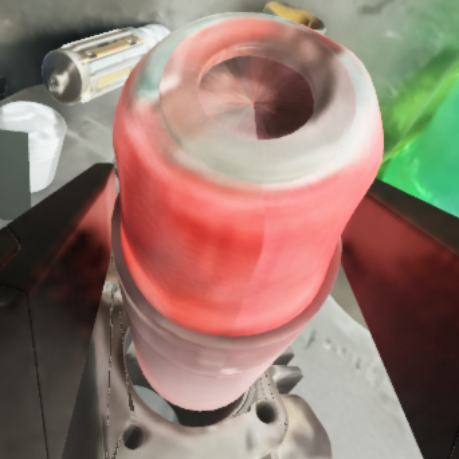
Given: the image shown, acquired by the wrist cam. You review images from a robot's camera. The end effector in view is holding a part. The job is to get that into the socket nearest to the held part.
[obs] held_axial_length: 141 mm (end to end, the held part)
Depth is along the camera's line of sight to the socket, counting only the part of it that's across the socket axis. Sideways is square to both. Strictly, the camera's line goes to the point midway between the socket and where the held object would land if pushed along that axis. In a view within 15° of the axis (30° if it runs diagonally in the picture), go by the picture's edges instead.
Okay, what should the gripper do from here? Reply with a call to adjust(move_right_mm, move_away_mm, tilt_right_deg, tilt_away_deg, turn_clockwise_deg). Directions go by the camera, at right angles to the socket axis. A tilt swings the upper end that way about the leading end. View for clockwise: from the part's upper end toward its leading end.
adjust(0.1, 0.1, 4, 25, 0)
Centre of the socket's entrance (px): (186, 356)
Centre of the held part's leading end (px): (199, 336)
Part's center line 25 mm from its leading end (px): (203, 317)
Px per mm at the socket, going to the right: 2.8
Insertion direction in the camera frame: [-0.32, 0.79, 0.53]
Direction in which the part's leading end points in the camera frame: [-0.02, 0.60, 0.80]
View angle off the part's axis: 13 deg
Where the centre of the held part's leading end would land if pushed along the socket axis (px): (186, 356)
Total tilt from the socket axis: 26 deg
